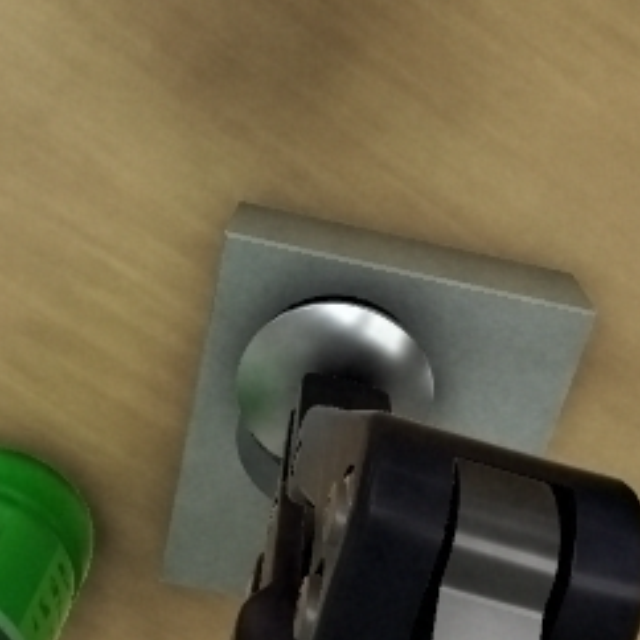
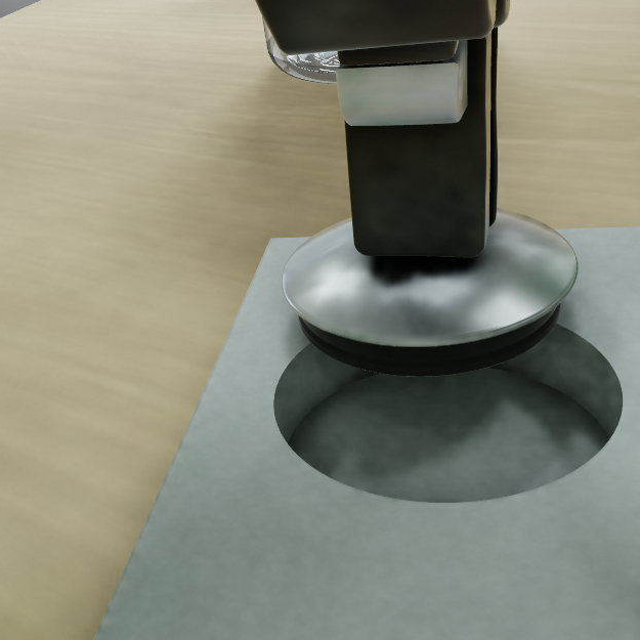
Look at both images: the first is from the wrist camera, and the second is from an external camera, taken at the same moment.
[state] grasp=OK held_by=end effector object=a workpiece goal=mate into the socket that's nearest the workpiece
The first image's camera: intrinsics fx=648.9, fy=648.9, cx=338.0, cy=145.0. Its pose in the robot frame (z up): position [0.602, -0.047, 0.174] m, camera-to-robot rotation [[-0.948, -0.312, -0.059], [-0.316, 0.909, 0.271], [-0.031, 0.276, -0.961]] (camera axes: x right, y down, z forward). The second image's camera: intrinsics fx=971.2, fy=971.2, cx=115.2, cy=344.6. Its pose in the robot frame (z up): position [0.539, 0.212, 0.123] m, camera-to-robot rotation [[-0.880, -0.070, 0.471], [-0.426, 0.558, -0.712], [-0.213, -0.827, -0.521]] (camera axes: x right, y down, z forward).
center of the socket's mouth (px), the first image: [332, 442]
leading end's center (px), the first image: [335, 371]
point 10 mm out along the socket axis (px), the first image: [330, 469]
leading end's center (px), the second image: [424, 305]
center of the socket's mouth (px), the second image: [438, 389]
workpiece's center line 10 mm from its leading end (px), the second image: [422, 258]
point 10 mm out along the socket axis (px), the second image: [435, 339]
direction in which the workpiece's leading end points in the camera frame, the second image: [0.20, 0.83, 0.52]
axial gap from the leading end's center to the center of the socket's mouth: 1 mm
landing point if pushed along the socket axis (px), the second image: [424, 312]
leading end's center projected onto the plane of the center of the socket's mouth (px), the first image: [335, 367]
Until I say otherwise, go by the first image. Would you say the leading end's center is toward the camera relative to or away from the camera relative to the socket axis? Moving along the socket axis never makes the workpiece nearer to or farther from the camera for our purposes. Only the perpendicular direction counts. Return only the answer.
toward
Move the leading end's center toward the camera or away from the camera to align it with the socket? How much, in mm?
away, 24 mm
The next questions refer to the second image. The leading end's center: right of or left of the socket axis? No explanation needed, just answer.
left
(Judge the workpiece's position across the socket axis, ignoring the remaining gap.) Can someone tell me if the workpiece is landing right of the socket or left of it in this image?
It's landing left of it.
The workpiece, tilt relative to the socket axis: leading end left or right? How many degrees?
left, 1 degree
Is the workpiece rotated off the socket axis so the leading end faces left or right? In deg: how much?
left, 1 degree
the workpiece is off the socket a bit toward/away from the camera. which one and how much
away, 24 mm
